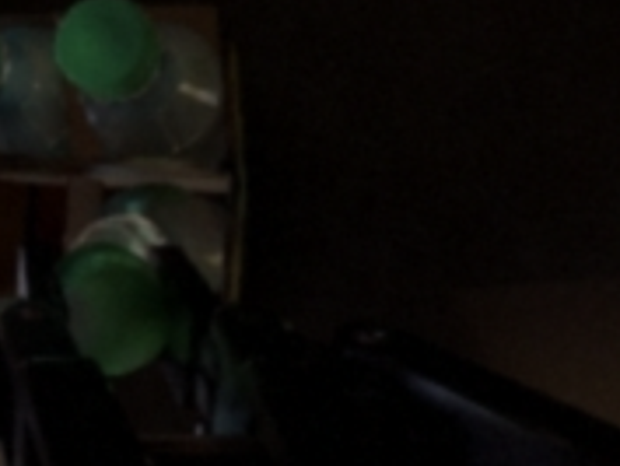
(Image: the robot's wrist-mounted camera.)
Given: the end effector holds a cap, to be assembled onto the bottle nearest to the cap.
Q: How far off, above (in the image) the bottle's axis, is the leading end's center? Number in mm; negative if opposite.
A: -7
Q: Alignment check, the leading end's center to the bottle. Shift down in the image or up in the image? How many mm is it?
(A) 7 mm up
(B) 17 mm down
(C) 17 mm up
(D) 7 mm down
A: A
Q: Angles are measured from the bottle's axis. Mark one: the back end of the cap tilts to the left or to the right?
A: right
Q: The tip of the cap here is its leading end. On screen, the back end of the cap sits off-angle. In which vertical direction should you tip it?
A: Up
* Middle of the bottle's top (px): (106, 260)
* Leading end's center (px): (99, 291)
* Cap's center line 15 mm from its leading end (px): (110, 315)
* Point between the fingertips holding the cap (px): (96, 282)
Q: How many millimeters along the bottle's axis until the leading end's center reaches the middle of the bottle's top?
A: Can't tell exactly when looking along the axis: probably 11 to 31 mm. A side view would help.
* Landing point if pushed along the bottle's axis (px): (115, 286)
